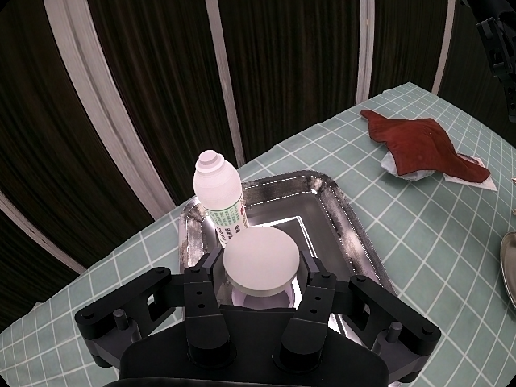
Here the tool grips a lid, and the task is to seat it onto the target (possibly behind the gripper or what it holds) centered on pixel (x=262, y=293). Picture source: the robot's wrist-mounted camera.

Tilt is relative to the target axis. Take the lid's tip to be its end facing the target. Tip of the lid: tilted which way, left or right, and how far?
7.6° to the left
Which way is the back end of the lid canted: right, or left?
It's canted right.
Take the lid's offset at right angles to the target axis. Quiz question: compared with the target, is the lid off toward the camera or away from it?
Away from it
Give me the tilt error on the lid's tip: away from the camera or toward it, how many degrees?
Toward the camera, 6.2°
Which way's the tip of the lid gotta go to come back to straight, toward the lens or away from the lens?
Away
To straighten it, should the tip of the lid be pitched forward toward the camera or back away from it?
The tip should be pitched back away from the camera.
